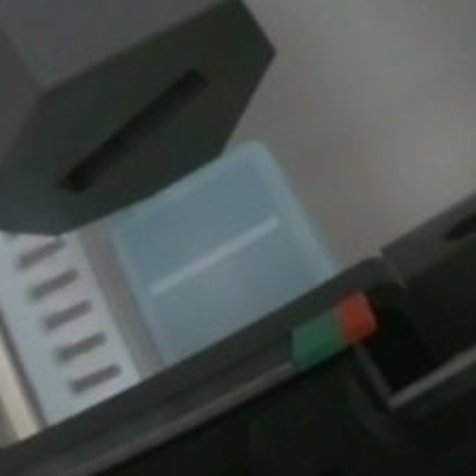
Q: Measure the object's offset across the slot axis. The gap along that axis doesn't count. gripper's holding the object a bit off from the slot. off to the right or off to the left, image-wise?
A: to the right
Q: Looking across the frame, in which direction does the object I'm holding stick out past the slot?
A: To the right.
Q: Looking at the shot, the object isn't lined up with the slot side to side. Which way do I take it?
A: Left
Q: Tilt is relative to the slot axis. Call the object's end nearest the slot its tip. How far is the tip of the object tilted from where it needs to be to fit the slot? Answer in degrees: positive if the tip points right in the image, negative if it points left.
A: +11°
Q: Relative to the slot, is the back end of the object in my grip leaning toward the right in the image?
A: No
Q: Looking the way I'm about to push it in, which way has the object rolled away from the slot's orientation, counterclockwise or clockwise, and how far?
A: Clockwise, 3°.
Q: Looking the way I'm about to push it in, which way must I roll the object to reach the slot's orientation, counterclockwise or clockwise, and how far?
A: Counterclockwise, 3°.
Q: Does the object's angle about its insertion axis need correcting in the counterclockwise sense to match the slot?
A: Yes.
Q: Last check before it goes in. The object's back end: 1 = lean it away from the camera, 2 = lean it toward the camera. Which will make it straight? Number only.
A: 1
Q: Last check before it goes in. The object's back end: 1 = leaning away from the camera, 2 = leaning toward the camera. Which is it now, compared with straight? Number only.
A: 2
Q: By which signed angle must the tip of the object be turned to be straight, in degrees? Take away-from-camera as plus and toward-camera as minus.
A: -10°
